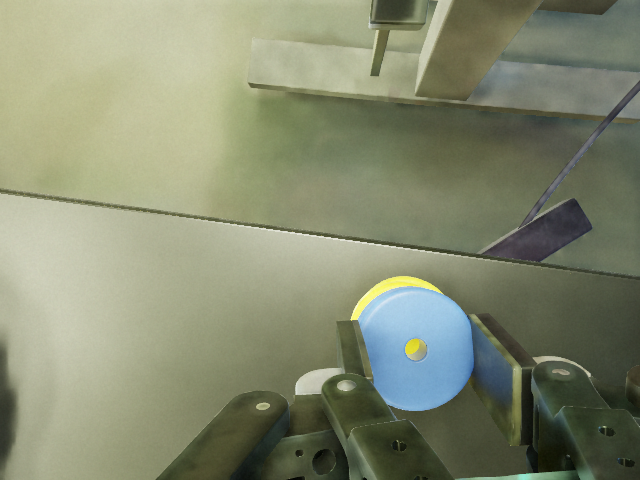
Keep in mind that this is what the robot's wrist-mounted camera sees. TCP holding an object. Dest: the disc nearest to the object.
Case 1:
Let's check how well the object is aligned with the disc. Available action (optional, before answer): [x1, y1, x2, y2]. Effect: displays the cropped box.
[300, 210, 490, 400]
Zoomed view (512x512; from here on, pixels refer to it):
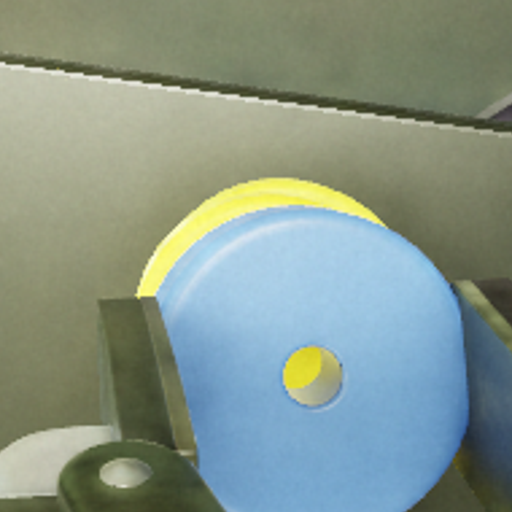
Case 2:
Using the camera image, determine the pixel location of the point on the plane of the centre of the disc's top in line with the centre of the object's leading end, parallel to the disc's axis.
x=277, y=335
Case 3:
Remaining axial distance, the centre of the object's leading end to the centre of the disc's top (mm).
Hard to tell from nearly end-on: probably 16 to 36 mm. A look from the side would settle it.
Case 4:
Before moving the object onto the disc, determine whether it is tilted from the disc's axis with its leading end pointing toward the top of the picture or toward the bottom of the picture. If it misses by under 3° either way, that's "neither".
neither
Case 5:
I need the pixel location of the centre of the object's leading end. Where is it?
x=294, y=360
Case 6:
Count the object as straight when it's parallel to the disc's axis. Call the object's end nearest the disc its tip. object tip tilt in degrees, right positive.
-5
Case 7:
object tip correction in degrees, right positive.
5
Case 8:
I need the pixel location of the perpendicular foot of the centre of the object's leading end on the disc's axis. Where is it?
x=290, y=361
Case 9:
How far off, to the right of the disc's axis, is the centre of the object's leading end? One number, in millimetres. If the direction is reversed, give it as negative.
+0.4
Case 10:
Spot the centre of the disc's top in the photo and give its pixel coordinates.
x=274, y=336
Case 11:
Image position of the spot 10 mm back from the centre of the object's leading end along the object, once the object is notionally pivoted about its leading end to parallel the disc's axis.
x=304, y=376
